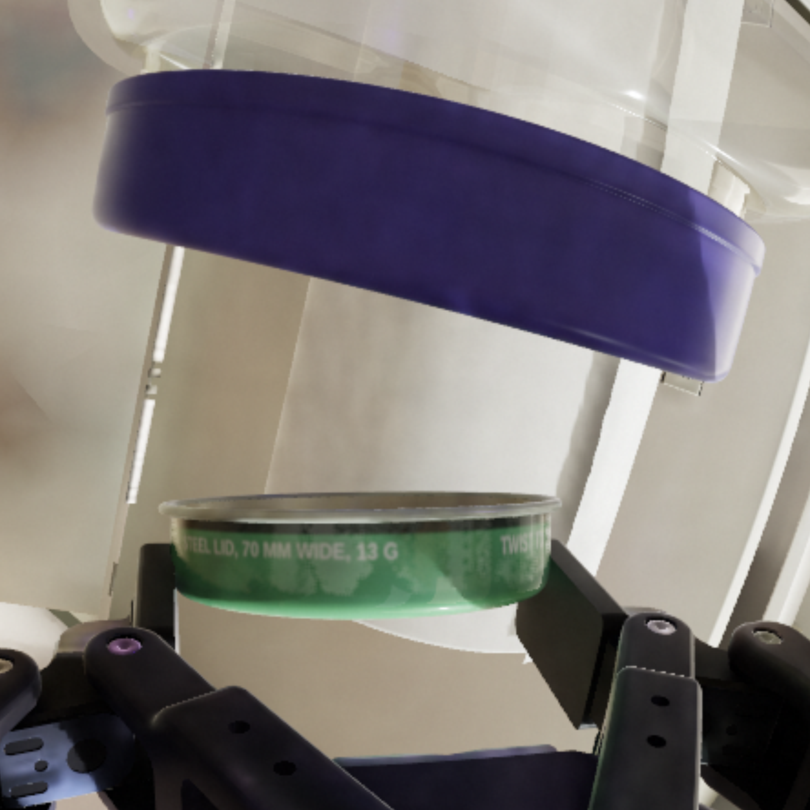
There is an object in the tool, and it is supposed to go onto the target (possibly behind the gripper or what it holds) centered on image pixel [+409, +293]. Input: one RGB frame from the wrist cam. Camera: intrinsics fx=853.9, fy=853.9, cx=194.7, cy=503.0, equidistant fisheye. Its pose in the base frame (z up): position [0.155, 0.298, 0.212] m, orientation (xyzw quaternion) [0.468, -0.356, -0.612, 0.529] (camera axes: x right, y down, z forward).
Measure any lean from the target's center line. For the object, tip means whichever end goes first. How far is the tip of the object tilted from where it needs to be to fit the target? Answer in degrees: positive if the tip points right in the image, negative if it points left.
-15.8°
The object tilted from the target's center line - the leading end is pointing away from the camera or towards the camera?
Away
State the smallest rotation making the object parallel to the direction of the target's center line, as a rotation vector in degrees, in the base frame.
[-12, -16, 0]
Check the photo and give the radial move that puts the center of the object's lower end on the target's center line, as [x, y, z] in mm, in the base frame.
[-0.4, 0.2, 0.0]
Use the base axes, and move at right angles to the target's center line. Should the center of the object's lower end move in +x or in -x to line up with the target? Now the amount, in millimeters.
0.4 mm -x
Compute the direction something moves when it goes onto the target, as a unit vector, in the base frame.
[0.00, 0.00, -1.00]
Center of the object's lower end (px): (359, 498)
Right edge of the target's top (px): (702, 378)
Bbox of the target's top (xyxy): [94, 227, 719, 386]
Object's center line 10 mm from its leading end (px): (360, 552)
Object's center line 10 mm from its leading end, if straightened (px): (346, 548)
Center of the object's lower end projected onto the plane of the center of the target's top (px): (411, 293)
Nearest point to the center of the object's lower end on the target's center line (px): (358, 497)
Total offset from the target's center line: 0.5 mm
